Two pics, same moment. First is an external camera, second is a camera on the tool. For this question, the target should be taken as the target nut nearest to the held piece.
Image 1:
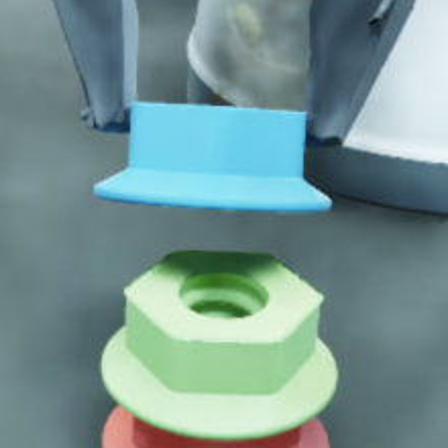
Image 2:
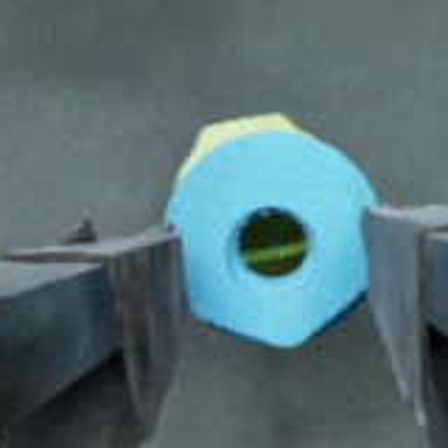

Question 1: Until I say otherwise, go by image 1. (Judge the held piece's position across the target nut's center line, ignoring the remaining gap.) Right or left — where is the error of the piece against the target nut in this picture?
Left
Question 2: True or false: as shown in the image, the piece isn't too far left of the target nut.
False
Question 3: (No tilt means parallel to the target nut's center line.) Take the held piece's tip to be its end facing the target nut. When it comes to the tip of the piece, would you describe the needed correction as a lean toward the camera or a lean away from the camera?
Away
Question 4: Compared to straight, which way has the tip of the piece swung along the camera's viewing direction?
Toward the camera
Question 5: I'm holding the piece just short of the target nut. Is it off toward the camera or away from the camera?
It's off away from the camera.
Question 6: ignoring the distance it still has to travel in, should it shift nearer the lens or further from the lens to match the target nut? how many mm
nearer the lens, 12.8 mm
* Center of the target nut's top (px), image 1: [223, 293]
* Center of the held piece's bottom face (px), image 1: [211, 203]
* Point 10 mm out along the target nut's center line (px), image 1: [227, 229]
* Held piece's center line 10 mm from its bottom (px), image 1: [216, 133]
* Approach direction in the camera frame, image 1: [-0.05, 0.83, 0.56]
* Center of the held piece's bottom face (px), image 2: [273, 239]
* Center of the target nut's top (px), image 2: [253, 182]
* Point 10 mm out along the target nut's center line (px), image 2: [247, 161]
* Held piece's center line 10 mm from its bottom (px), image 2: [272, 249]
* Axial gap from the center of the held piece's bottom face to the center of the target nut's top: 7.5 mm
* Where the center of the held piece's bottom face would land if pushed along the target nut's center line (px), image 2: [276, 250]
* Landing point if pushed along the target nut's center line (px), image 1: [209, 249]
